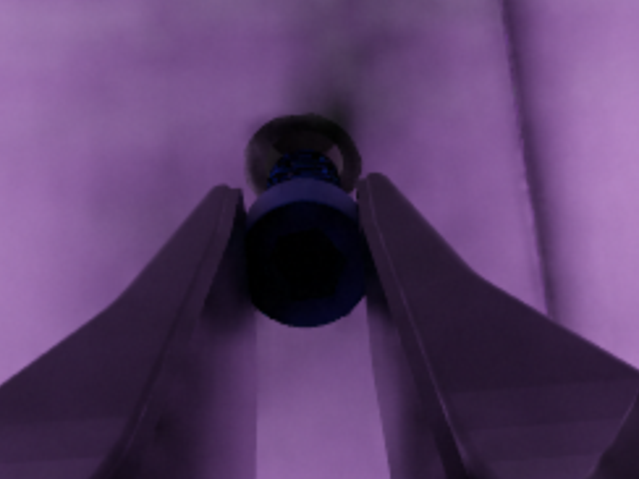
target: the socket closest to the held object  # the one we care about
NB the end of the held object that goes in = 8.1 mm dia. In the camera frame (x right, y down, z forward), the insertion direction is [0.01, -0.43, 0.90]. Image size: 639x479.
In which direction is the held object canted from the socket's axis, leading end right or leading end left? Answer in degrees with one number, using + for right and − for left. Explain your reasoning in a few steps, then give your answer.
Leading end at (304, 183)
20 mm back along its center line: (304, 238)
If it were straight, that would be at (307, 276)
The difference has a component of 1.2 px left
At about 10.12 px/mm, that's 1.2 / 10.12 = 0.1 mm
Its tail end leans asin(0.1 / 20) = 0° that way
=> 0
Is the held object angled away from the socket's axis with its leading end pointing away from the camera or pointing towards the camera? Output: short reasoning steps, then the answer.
Leading end at (304, 183)
20 mm back along its center line: (304, 238)
If it were straight, that would be at (307, 276)
The difference has a component of 35.9 px towards the camera
At about 8.76 px/mm, that's 35.9 / 8.76 = 4.1 mm
Its tail end leans asin(4.1 / 20) = 12° that way, so its leading end points away from the camera
=> Away
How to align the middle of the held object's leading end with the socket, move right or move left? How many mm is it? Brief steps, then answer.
Leading end at (304, 183), socket at (304, 165)
Gap along the axis ≈ 3.8 mm
Pushed straight in, it lands at (303, 167)
Its miss has a component of 0.4 px left
Scale that way ≈ 8.79 px/mm
Offset = 0.4 / 8.79 = 0.0 mm
=> 0.0 mm
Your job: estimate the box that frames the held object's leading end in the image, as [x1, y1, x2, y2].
[267, 147, 341, 218]
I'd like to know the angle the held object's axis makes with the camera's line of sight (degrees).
16
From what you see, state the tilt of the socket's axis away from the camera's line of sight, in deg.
27
